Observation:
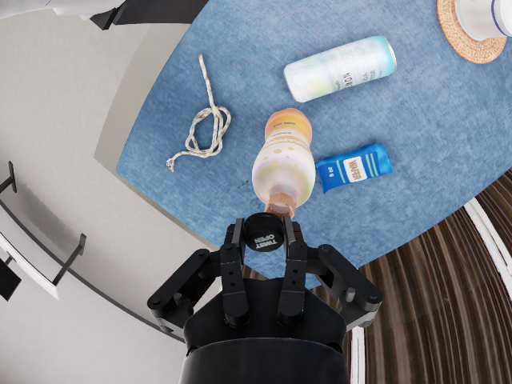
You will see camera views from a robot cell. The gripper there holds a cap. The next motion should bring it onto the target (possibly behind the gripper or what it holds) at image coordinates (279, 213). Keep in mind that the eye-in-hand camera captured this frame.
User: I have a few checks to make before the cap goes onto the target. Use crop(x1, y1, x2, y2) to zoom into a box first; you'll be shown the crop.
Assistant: crop(210, 180, 310, 280)
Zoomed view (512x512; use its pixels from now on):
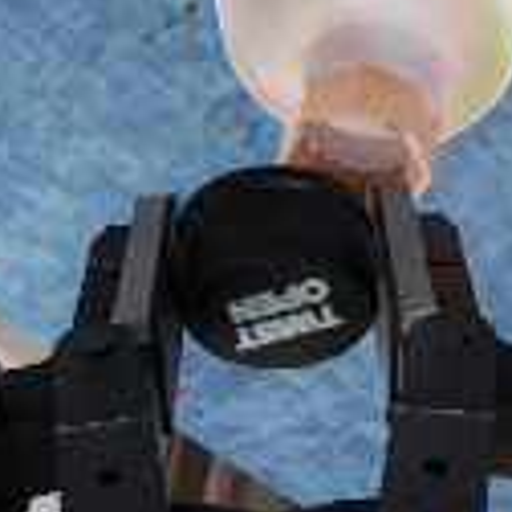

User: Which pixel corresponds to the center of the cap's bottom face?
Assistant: (274, 233)

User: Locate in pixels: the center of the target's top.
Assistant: (354, 171)

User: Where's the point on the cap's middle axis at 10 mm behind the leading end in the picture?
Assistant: (275, 281)

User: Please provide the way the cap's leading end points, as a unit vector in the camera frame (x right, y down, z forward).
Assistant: [0.00, -0.67, 0.74]

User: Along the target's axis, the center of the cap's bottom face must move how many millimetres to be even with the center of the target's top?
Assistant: 19.1 mm

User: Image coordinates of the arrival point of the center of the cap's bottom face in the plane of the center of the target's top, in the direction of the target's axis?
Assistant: (290, 157)

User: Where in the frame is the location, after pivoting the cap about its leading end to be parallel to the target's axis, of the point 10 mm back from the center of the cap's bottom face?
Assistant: (264, 277)

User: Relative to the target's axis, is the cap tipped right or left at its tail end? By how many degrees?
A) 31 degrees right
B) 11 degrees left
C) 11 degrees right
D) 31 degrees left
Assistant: C

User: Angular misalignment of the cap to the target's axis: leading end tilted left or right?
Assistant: left

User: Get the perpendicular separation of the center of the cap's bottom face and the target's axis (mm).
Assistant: 11.5
